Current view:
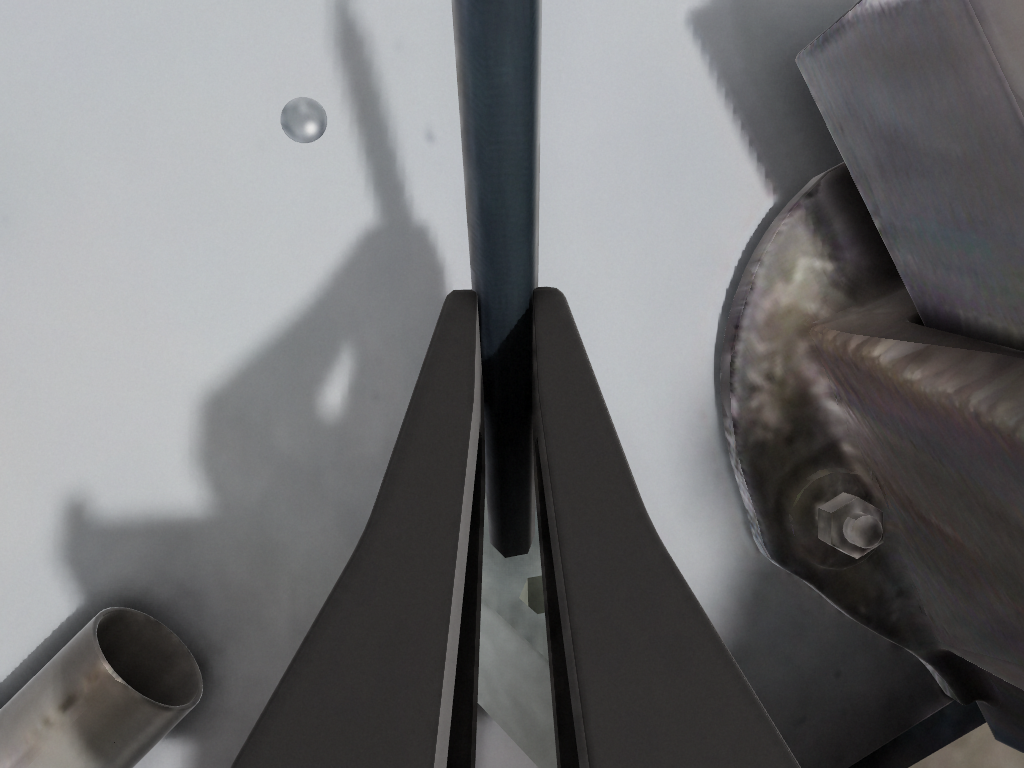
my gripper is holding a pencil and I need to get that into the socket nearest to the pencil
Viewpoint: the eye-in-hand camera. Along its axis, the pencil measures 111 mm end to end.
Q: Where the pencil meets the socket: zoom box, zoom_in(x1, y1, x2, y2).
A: zoom_in(370, 310, 680, 620)
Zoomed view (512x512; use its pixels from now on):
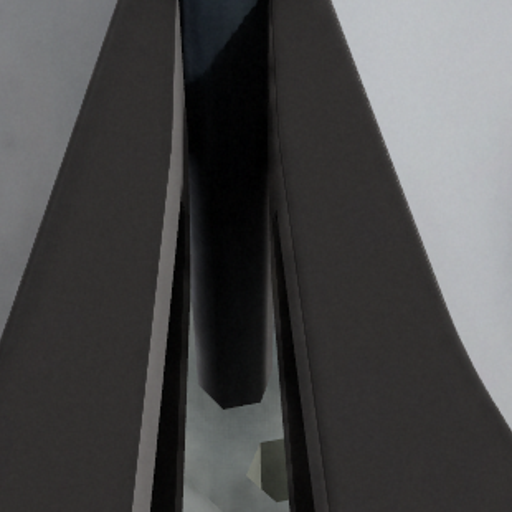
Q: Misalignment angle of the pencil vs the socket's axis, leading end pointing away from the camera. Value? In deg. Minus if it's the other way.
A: 13
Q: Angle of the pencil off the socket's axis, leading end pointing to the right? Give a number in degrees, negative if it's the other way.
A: -1
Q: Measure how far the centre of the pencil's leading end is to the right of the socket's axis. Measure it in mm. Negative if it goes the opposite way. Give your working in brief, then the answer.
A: Leading end at x=235, y=378, socket at x=289, y=467
Gap along the axis ≈ 6.1 mm
Pushed straight in, it lands at x=236, y=420
Its miss has a component of 51.7 px to the left
Scale that way ≈ 9.92 px/mm
Offset = 51.7 / 9.92 = 5.2 mm
Answer: -5.2
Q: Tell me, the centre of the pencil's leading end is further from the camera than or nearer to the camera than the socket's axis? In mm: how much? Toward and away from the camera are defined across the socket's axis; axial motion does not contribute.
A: 6.2 mm further
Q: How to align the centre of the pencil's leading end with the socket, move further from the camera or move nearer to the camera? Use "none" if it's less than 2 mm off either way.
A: Nearer
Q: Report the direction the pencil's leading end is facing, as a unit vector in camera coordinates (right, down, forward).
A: [0.02, 0.67, 0.74]
